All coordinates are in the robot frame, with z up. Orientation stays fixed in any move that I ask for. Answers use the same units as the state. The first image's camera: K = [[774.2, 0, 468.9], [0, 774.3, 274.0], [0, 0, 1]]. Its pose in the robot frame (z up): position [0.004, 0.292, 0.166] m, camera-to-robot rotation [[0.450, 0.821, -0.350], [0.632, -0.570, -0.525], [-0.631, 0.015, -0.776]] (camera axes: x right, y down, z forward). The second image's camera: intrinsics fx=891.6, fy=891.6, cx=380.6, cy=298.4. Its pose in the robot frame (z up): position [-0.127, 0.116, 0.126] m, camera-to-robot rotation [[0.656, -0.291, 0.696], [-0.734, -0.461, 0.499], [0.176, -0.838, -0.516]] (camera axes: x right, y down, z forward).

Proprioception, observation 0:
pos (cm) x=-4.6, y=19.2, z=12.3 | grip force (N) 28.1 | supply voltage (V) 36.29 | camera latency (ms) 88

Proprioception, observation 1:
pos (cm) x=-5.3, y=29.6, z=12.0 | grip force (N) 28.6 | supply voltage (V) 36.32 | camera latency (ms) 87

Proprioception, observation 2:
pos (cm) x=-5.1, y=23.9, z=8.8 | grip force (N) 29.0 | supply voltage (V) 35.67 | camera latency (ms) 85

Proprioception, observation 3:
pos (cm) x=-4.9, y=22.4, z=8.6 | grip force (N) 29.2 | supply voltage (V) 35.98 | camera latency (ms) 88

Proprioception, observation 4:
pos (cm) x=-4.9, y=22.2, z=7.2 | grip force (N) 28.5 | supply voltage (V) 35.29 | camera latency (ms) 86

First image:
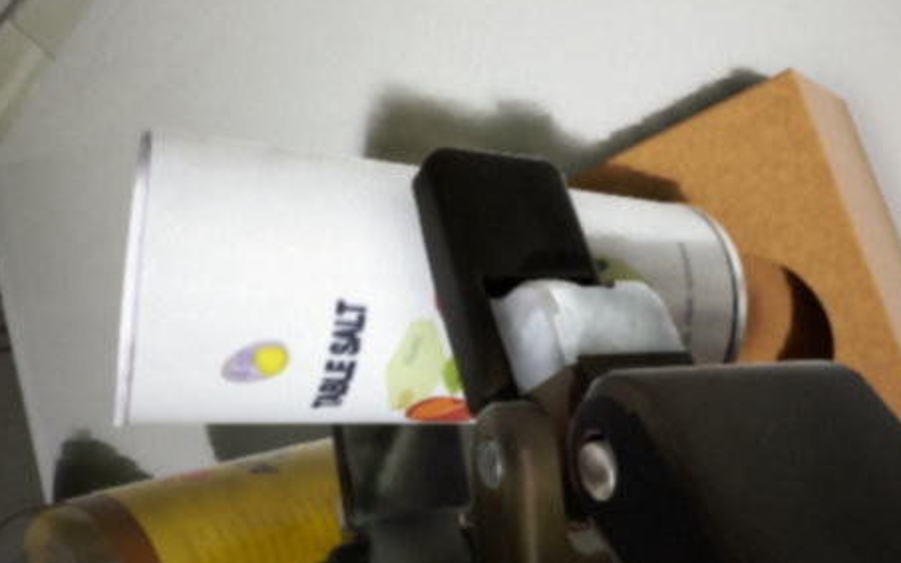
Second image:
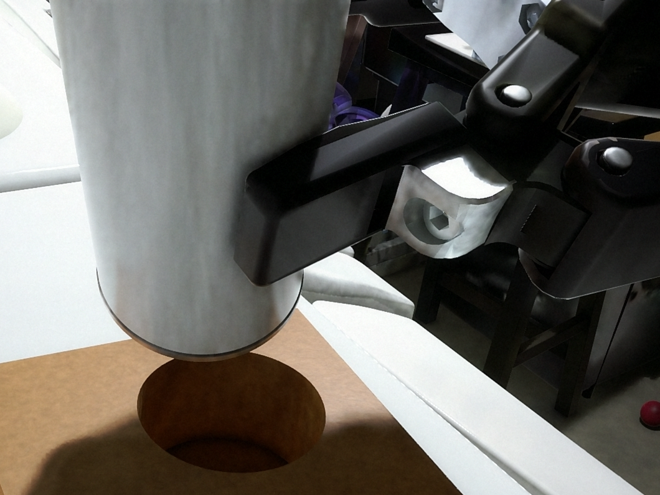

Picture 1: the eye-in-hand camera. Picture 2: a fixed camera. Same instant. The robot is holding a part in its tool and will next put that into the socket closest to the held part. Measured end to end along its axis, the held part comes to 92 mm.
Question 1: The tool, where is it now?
x=-4.9, y=22.2, z=7.2
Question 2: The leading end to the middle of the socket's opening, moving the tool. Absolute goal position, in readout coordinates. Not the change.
x=-4.2, y=21.6, z=3.7
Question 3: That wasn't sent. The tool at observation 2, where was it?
x=-5.1, y=23.9, z=8.8
